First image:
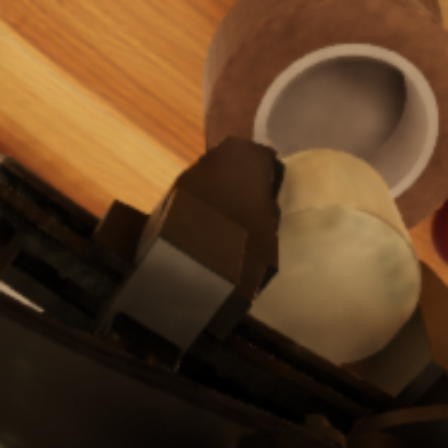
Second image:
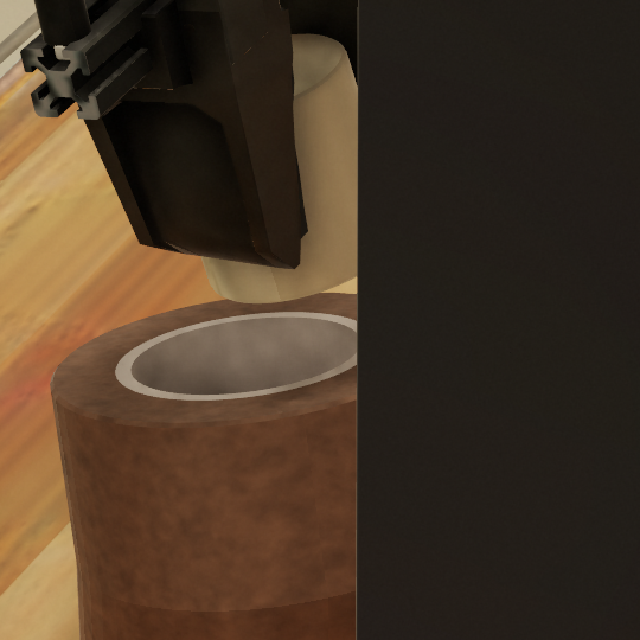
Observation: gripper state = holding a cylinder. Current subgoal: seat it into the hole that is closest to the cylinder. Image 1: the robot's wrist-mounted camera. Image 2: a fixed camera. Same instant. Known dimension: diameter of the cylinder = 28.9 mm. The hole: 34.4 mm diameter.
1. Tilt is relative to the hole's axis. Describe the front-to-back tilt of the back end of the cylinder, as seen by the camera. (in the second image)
Leaning toward the camera
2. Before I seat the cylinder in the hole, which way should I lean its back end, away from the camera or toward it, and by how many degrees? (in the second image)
Away from the camera, by 6 degrees.
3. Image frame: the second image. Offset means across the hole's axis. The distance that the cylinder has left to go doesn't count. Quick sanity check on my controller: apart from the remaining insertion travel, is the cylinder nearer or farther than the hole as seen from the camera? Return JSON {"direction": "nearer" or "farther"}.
{"direction": "nearer"}
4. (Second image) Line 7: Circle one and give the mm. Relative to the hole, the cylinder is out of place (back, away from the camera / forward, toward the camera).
Forward, toward the camera, 7.7 mm
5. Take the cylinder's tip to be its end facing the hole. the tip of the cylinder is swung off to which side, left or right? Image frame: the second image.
right
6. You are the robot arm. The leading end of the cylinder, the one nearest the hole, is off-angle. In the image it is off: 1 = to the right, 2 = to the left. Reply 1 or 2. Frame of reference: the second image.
1
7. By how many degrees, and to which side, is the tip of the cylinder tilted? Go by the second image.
9° to the right
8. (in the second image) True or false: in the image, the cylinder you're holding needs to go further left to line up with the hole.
True
